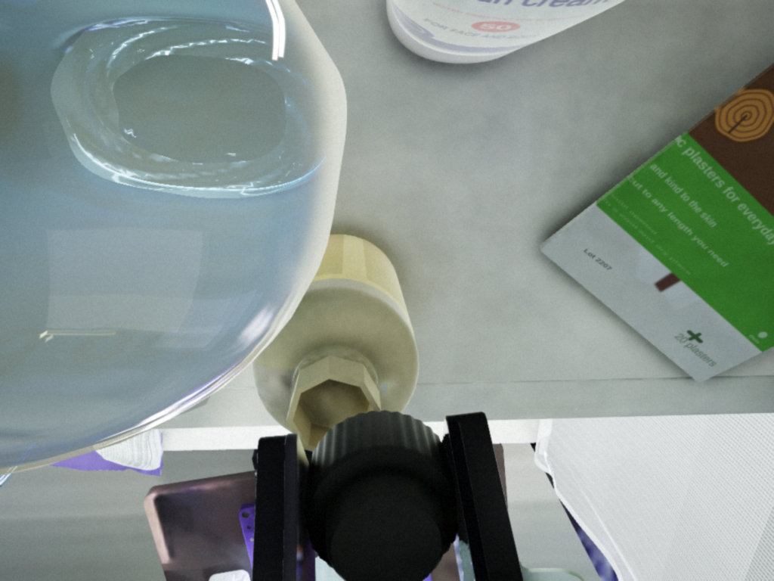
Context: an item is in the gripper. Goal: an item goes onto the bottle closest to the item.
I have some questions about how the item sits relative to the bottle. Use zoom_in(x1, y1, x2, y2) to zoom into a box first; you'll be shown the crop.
zoom_in(130, 241, 470, 581)
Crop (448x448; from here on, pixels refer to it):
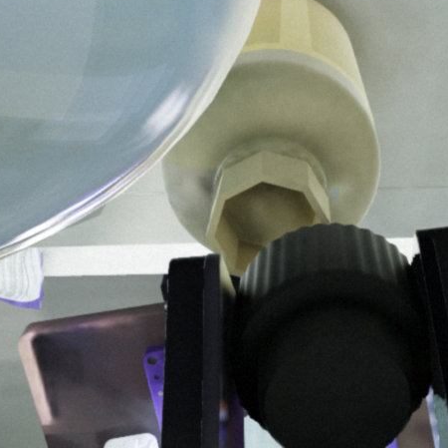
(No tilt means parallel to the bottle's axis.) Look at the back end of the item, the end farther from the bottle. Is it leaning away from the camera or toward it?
Toward it
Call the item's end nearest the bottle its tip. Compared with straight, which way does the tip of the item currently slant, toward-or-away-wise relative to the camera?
Away from the camera
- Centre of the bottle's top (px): [268, 231]
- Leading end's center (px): [328, 306]
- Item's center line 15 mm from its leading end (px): [334, 374]
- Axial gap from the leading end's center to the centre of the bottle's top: 26.6 mm
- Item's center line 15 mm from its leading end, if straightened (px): [334, 377]
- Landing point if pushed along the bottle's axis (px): [321, 218]
